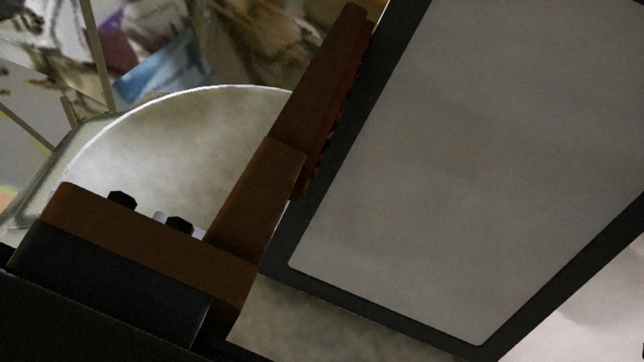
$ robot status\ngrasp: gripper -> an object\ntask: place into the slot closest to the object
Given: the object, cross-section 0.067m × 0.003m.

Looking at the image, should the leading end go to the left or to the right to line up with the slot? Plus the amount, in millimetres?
27 mm left
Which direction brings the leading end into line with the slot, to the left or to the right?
left
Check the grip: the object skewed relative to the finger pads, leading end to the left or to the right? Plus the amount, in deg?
0.0°
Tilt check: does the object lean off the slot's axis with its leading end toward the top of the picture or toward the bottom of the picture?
down
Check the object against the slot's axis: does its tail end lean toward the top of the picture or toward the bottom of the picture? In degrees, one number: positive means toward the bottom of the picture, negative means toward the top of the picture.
-9.1
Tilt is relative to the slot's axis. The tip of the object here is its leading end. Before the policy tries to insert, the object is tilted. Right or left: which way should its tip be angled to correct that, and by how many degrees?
Right, 2.1 degrees
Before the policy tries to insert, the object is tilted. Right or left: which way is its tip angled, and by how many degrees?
Left, 2.1 degrees
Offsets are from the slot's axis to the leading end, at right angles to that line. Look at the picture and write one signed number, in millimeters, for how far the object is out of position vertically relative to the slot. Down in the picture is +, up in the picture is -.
+11 mm
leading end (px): [373, 317]
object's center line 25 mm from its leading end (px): [413, 266]
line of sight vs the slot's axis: 27.2°
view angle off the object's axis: 37.5°
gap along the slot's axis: 2 mm
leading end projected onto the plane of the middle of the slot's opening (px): [371, 320]
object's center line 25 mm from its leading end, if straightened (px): [411, 281]
